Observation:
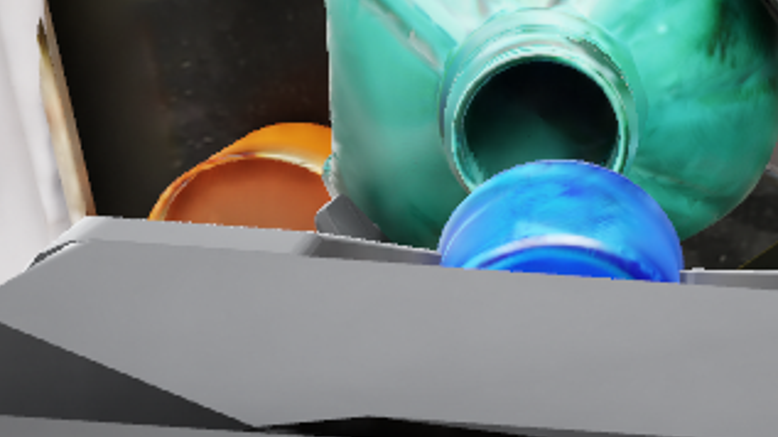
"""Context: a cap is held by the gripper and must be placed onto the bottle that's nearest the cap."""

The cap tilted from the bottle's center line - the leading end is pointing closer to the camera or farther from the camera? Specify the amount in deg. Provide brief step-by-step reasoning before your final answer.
Leading end at [559, 266]
10 mm back along its center line: [558, 304]
If it were straight, that would be at [560, 292]
The difference has a component of 12.9 px farther from the camera
At about 6.88 px/mm, that's 12.9 / 6.88 = 1.9 mm
Its tail end leans asin(1.9 / 10) = 11° that way, so its leading end points closer to the camera
Final answer: 11 deg closer
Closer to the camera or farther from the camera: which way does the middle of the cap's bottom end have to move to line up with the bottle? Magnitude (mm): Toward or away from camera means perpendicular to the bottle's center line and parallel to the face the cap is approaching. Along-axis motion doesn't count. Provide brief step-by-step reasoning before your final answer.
Leading end at [559, 266], bottle at [540, 141]
Gap along the axis ≈ 15.5 mm
Pushed straight on, it lands at [558, 232]
Its miss has a component of 90.8 px farther from the camera
Scale that way ≈ 6.26 px/mm
Offset = 90.8 / 6.26 = 14.5 mm
Final answer: 14.5 mm closer
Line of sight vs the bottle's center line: 14 deg
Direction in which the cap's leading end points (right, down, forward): [0.01, -0.52, 0.86]
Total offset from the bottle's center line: 14.7 mm
